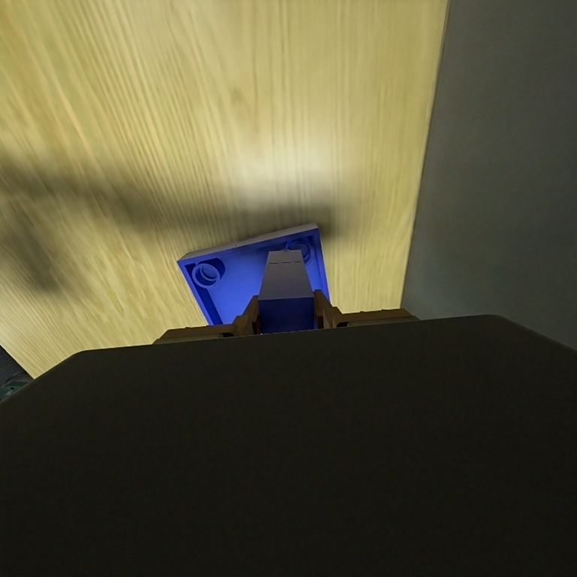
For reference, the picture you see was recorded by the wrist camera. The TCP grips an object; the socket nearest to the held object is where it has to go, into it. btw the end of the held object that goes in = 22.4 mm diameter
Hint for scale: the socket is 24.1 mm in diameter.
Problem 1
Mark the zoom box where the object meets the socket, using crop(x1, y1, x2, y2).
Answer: crop(220, 210, 320, 310)
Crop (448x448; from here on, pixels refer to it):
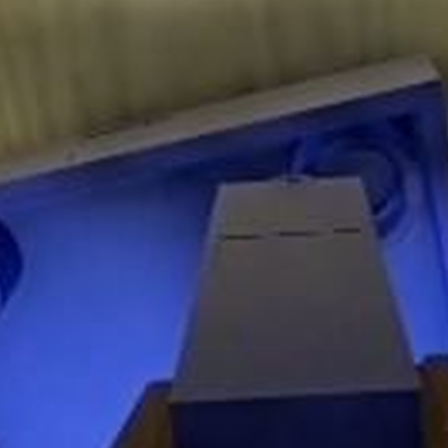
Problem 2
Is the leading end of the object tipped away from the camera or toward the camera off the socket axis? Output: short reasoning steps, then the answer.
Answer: Leading end at (292, 214)
50 mm back along its center line: (294, 288)
If it were straight, that would be at (295, 302)
The difference has a component of 14.2 px toward the camera
At about 4.76 px/mm, that's 14.2 / 4.76 = 3.0 mm
Its back end leans asin(3.0 / 50) = 3° that way, so its leading end points away from the camera
=> away
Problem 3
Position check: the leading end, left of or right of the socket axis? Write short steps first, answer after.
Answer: Leading end at (292, 214), socket at (358, 199)
Gap along the axis ≈ 9.7 mm
Pushed straight in, it lands at (291, 200)
Its miss has a component of 66.7 px left
Scale that way ≈ 4.04 px/mm
Offset = 66.7 / 4.04 = 16.5 mm
=> left
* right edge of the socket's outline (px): (408, 192)
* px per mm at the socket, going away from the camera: 3.9
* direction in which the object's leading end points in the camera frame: [-0.02, -0.41, 0.91]
